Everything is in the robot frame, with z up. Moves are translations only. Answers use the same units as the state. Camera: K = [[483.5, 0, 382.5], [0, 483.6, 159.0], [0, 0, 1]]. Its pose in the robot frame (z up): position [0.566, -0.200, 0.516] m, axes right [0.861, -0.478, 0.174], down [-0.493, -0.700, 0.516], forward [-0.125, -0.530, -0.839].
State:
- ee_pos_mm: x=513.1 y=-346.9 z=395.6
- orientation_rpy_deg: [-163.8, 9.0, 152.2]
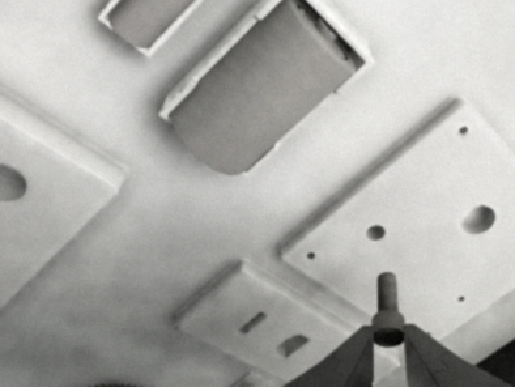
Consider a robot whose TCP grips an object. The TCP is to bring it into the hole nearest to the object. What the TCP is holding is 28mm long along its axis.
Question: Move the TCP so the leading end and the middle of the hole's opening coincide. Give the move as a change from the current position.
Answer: x=0.5 y=1.6 z=-27.4

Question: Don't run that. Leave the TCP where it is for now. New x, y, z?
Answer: x=513.1 y=-346.9 z=395.6
